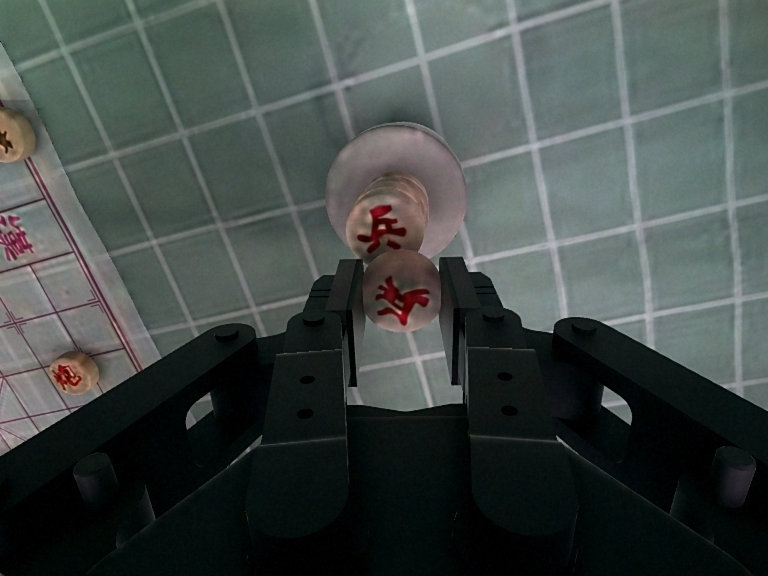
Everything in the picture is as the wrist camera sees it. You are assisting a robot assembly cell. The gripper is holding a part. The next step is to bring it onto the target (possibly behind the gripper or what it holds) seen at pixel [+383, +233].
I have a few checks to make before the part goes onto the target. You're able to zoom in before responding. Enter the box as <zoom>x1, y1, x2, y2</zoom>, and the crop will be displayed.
<zoom>310, 120, 540, 350</zoom>
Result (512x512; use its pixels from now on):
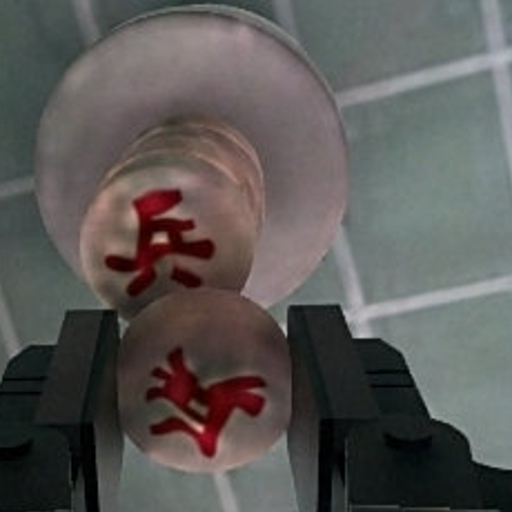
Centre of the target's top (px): (164, 253)
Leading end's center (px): (203, 364)
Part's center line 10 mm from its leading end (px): (204, 400)
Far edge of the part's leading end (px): (180, 436)
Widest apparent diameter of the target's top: 175 px
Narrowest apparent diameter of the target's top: 166 px
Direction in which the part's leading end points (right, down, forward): [0.02, -0.49, 0.87]
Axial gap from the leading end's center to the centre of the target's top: 5 mm
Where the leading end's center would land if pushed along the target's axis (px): (206, 350)
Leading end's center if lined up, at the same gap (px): (159, 264)
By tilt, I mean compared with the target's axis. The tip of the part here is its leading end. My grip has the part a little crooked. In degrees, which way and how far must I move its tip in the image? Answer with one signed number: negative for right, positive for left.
-7°
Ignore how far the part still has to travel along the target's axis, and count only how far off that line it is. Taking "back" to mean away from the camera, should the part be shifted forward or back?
forward
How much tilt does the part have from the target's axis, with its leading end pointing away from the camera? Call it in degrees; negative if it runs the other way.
-5
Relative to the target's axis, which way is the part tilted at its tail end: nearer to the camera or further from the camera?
Further
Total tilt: 8 degrees
